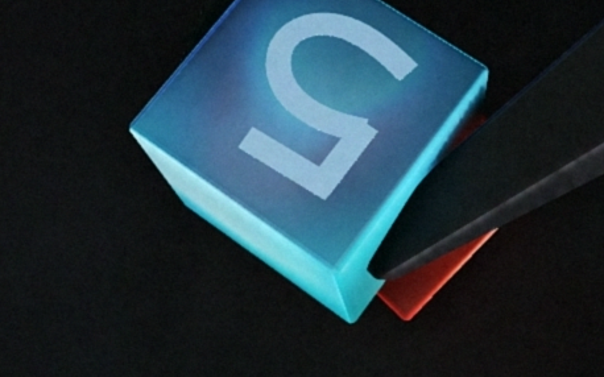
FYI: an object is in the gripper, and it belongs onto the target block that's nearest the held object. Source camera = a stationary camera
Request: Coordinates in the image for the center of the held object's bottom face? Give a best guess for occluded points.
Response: [330, 179]

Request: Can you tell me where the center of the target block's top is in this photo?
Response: [404, 176]

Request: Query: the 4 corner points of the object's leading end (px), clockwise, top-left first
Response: [310, 46], [478, 155], [353, 326], [182, 204]

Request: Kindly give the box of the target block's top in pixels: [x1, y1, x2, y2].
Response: [259, 35, 551, 324]

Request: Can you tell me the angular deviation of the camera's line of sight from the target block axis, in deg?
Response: 8.0°

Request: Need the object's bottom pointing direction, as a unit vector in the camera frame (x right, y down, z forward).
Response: [0.04, 0.33, 0.94]

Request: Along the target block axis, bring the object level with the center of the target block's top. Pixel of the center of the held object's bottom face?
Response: [333, 184]

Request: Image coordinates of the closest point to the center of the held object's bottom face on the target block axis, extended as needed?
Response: [404, 171]

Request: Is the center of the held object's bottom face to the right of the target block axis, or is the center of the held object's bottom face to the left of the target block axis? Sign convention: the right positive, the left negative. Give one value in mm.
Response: -10

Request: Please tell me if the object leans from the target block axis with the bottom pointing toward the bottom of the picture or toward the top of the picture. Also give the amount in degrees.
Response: Down, 10.6°

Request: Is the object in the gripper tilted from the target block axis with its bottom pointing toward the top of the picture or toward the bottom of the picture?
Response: Down

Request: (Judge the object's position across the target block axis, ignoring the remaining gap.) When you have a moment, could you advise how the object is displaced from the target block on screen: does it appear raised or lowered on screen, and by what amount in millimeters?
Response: Lowered, 1 mm

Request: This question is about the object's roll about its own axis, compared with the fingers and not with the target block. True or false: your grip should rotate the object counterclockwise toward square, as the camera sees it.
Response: False

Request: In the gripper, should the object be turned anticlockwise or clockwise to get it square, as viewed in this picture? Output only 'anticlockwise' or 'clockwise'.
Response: clockwise

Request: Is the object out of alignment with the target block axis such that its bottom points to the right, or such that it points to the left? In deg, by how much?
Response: Right, 0.5°

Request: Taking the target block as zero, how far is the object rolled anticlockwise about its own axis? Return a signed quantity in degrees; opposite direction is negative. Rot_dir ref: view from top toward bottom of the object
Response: 8.9

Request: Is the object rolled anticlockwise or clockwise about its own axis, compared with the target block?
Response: Anticlockwise
